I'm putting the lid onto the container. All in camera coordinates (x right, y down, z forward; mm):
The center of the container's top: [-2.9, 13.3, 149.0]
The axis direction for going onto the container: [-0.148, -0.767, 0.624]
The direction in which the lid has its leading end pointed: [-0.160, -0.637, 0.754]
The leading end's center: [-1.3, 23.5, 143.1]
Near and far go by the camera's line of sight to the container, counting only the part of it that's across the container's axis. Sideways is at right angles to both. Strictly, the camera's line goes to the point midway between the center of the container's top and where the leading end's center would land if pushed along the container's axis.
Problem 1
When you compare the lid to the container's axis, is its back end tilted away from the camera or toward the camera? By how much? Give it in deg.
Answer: 10 degrees toward
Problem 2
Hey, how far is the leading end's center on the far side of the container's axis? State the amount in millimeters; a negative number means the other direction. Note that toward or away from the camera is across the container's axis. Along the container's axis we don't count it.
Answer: 2
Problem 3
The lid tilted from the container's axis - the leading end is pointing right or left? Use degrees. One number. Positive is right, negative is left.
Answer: -2
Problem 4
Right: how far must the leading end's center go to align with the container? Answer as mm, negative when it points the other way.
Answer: 0
